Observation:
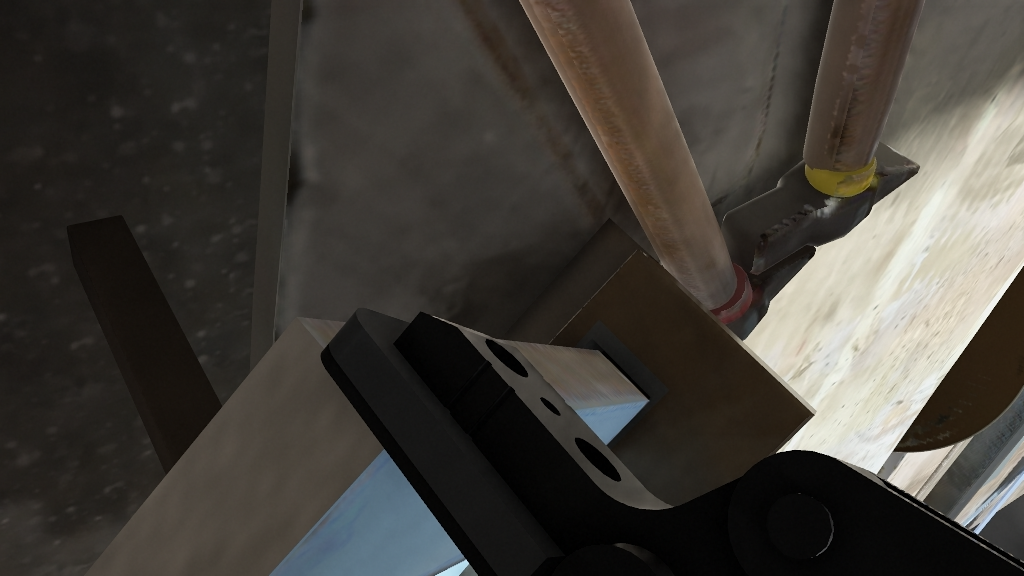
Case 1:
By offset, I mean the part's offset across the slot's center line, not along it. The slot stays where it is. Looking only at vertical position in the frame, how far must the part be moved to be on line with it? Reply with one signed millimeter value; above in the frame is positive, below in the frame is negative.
+1.9 mm
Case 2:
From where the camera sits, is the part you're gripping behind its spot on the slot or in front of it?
In front
